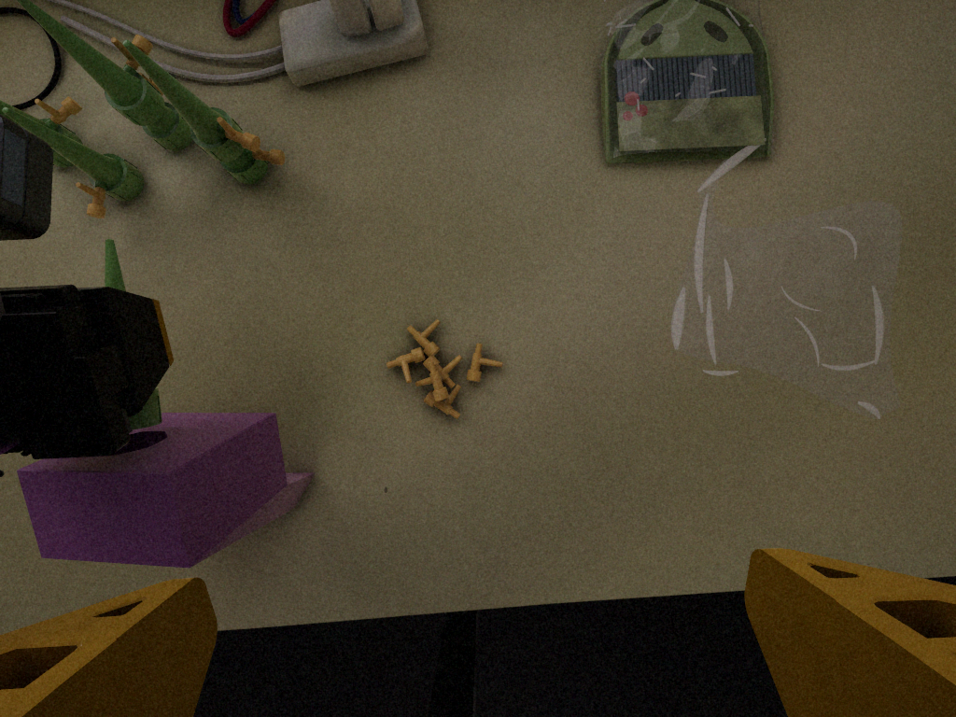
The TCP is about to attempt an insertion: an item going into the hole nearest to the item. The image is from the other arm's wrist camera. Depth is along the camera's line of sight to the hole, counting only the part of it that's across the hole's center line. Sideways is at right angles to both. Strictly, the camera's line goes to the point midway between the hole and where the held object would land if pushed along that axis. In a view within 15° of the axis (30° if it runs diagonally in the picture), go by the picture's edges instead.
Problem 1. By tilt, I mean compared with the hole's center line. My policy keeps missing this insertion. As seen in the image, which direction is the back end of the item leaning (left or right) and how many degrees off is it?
Right, 5 degrees

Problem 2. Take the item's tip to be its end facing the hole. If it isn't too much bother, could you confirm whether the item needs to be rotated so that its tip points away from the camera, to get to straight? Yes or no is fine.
Yes

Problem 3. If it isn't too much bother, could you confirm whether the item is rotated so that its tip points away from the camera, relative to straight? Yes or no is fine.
No

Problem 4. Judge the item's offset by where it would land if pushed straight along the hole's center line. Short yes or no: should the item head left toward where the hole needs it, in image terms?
Yes
